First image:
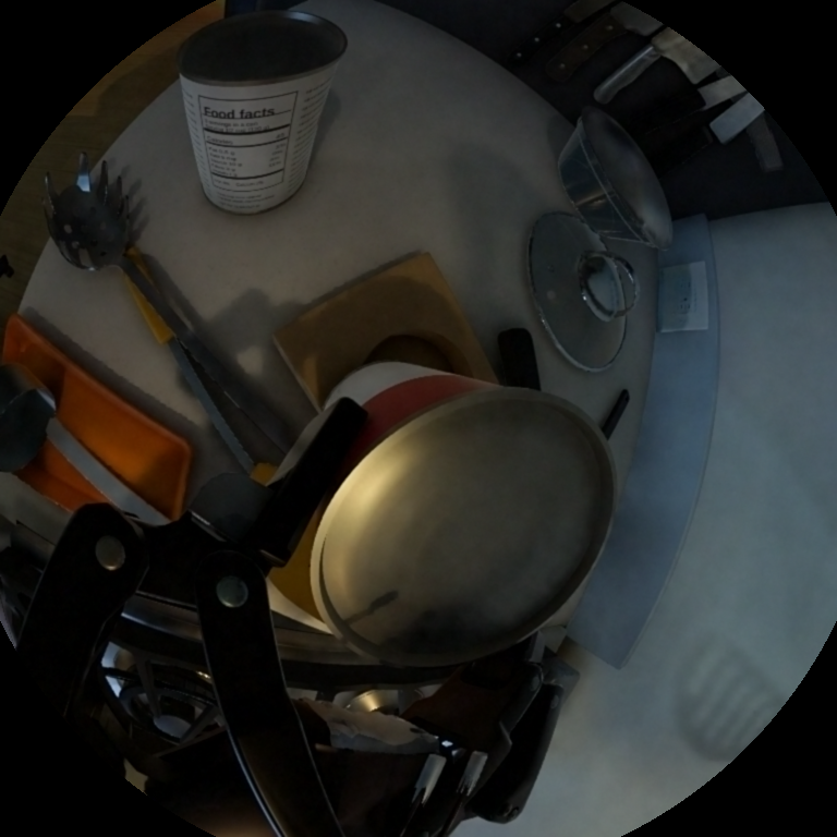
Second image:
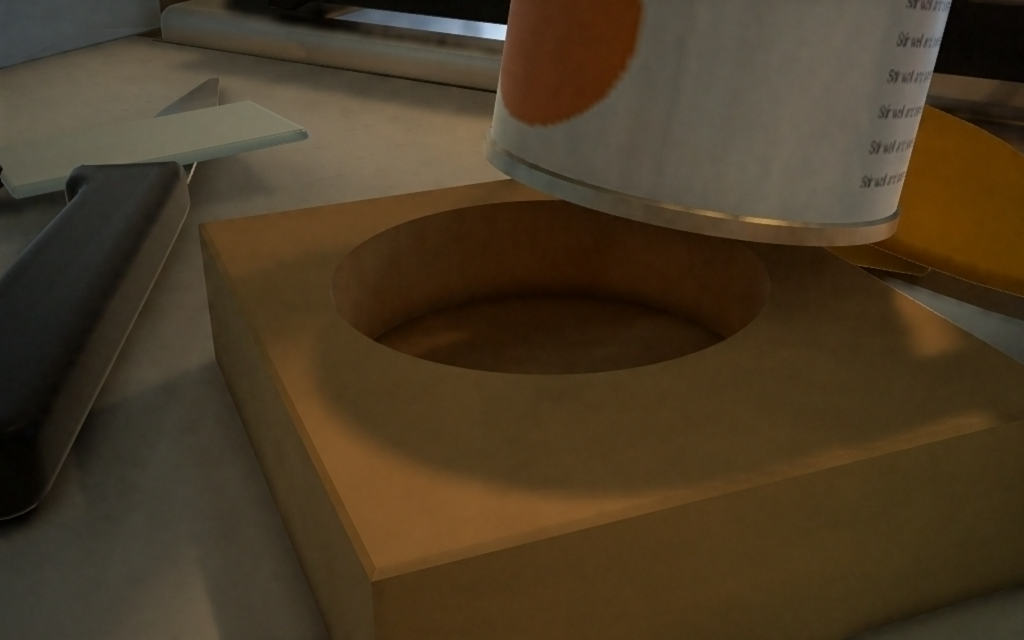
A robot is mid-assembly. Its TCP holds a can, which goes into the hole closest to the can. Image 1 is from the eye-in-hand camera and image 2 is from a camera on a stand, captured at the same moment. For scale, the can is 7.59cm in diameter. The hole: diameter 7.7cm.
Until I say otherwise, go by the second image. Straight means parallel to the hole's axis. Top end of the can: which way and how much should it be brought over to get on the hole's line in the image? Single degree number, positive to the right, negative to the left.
-9.3°

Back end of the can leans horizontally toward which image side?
Right

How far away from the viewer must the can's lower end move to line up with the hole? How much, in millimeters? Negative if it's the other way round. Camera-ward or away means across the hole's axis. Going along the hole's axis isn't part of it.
-17.0

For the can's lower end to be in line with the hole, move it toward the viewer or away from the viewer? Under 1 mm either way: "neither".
Toward

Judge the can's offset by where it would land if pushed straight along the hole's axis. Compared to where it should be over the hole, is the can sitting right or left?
right

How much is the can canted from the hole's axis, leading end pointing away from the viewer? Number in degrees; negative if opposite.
-6.8
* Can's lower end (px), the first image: (391, 432)
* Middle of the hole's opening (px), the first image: (420, 394)
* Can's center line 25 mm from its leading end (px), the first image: (401, 447)
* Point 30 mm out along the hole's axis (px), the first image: (446, 395)
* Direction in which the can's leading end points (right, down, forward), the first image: [-0.27, -0.22, 0.94]
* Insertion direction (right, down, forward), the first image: [-0.42, -0.08, 0.90]
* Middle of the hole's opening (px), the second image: (548, 273)
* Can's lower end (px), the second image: (687, 182)
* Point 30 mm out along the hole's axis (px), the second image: (548, 108)
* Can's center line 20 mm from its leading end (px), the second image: (709, 73)
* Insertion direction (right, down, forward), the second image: [0.02, 0.90, 0.43]
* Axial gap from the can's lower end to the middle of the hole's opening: 11.6 mm
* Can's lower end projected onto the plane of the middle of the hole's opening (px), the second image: (684, 240)
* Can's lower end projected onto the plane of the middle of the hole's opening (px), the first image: (384, 430)
